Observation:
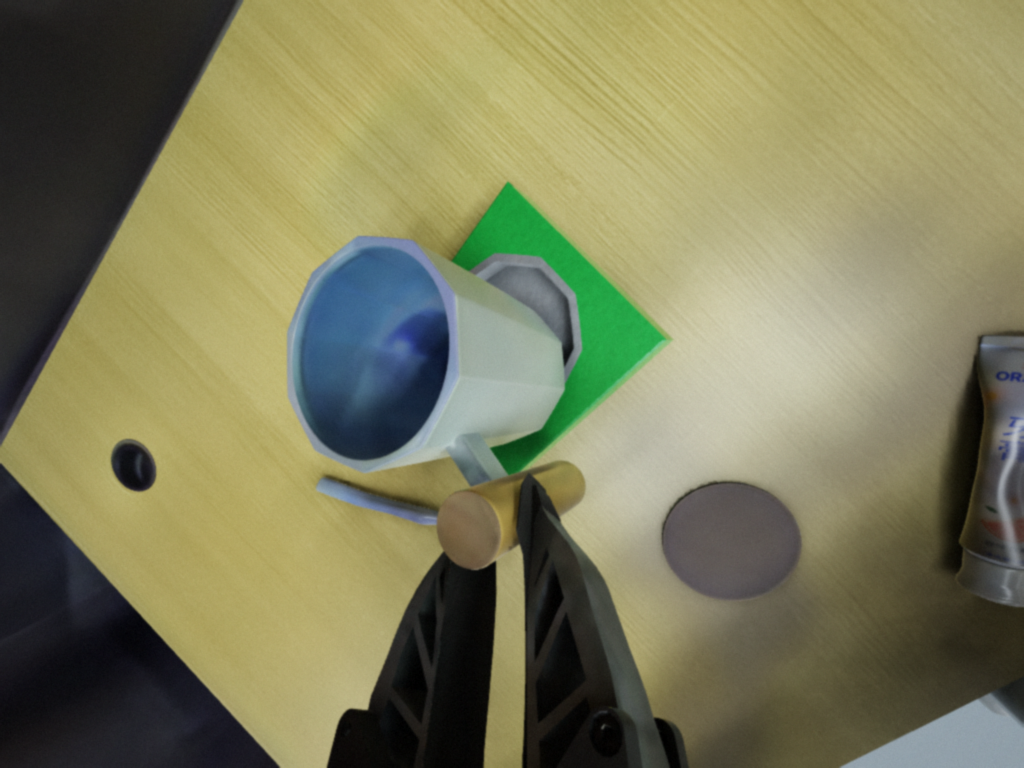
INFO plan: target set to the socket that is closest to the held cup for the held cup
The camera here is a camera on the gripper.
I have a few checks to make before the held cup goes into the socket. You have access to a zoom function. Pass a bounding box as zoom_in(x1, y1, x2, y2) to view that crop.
zoom_in(300, 180, 700, 580)
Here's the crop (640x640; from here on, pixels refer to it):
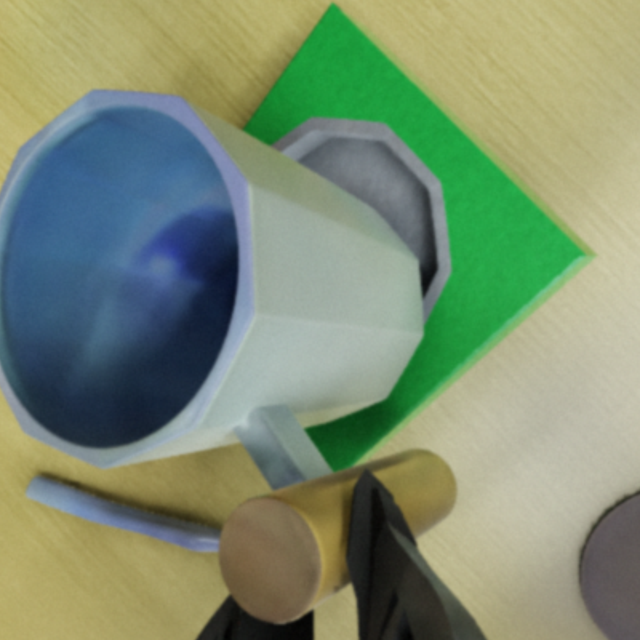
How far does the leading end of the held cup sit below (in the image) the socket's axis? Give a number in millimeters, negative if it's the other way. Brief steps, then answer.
Leading end at [320, 309], socket at [328, 248]
Gap along the axis ≈ 8.7 mm
Pushed straight in, it lands at [332, 307]
Its miss has a component of 59.9 px down in the image
Scale that way ≈ 2.67 px/mm
Offset = 59.9 / 2.67 = 22.4 mm
Final answer: 22.4
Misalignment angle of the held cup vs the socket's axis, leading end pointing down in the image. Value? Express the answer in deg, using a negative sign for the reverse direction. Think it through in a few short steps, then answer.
Leading end at [320, 309]
50 mm back along its center line: [240, 297]
If it were straight, that would be at [235, 322]
The difference has a component of 25.5 px up in the image
At about 3.4 px/mm, that's 25.5 / 3.4 = 7.5 mm
Its rear end leans asin(7.5 / 50) = 9° that way, so its leading end points down in the image
Final answer: 9
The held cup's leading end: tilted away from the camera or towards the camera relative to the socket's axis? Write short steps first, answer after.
Leading end at [320, 309]
50 mm back along its center line: [240, 297]
If it were straight, that would be at [235, 322]
The difference has a component of 6.0 px towards the camera
At about 2.71 px/mm, that's 6.0 / 2.71 = 2.2 mm
Its rear end leans asin(2.2 / 50) = 3° that way, so its leading end points away from the camera
Final answer: Away
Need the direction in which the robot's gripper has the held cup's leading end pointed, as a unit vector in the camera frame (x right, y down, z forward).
[0.44, 0.05, 0.89]
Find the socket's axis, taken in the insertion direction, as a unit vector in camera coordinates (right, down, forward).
[0.48, -0.10, 0.87]
